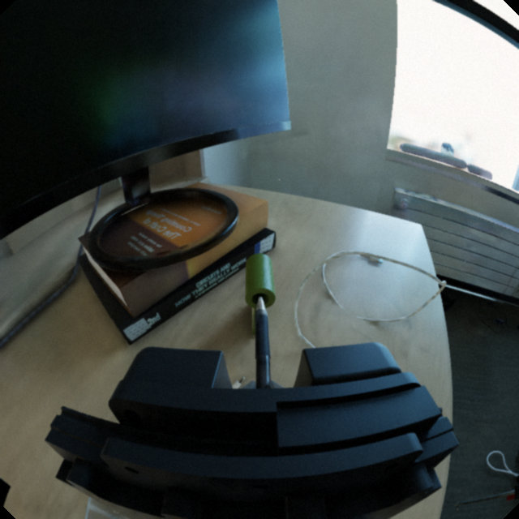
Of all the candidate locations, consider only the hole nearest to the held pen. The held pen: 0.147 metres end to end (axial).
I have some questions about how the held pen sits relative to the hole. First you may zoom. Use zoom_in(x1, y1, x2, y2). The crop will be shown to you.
zoom_in(210, 240, 310, 340)
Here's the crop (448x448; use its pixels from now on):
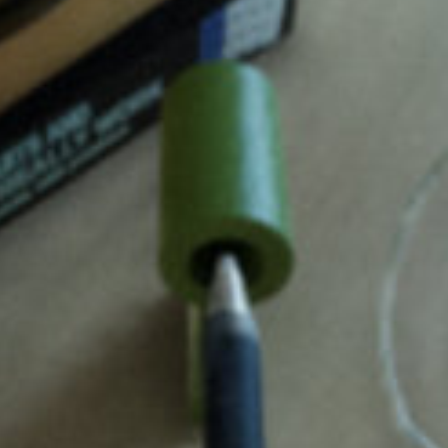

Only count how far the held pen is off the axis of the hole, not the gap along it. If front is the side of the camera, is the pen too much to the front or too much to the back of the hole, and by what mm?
Too much to the front, 9.9 mm.

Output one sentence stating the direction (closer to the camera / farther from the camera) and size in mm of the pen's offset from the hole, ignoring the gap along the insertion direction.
The pen is 9.9 mm closer to the camera.
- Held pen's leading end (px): (226, 259)
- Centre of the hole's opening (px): (226, 265)
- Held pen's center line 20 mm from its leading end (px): (228, 342)
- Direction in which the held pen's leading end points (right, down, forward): [-0.01, -0.63, 0.77]
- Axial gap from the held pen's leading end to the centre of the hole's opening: 7.8 mm
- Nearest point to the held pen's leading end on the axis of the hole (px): (227, 294)
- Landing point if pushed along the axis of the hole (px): (225, 231)
